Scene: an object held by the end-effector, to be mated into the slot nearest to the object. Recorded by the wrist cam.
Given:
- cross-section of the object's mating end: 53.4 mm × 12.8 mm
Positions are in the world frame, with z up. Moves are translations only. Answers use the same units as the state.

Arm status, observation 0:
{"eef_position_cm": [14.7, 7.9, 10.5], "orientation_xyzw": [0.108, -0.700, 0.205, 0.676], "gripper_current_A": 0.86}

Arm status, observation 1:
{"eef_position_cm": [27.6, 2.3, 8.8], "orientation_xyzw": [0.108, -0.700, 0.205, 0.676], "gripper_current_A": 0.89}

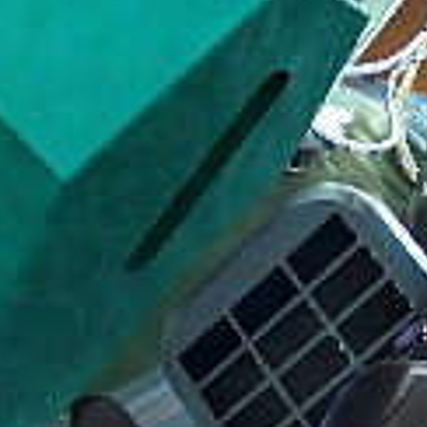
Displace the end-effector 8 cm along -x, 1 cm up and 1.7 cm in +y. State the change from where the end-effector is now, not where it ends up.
[-8.0, 1.7, 1.0]
